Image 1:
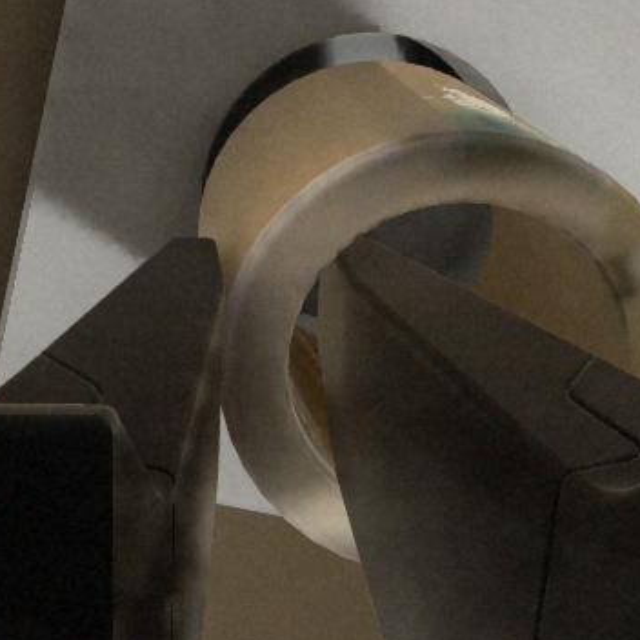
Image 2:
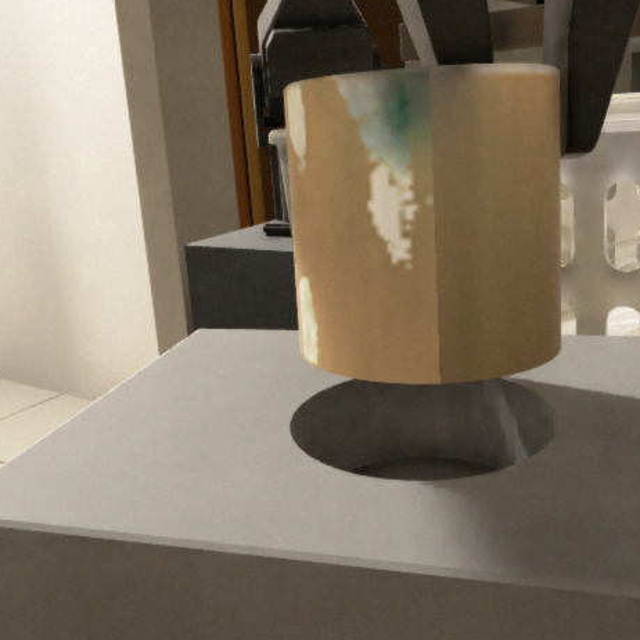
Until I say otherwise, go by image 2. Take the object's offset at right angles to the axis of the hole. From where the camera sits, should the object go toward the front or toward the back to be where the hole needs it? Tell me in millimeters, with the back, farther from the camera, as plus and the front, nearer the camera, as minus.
-1.6 mm

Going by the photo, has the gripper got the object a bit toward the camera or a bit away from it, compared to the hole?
A bit away from the camera, 1.6 mm.

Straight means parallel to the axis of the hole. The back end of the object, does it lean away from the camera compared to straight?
Yes

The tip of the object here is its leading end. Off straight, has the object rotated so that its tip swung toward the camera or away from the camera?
Toward the camera

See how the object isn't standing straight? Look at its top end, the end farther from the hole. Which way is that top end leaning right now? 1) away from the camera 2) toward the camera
1

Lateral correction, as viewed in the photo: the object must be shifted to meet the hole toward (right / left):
Left

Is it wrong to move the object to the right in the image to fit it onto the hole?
Yes
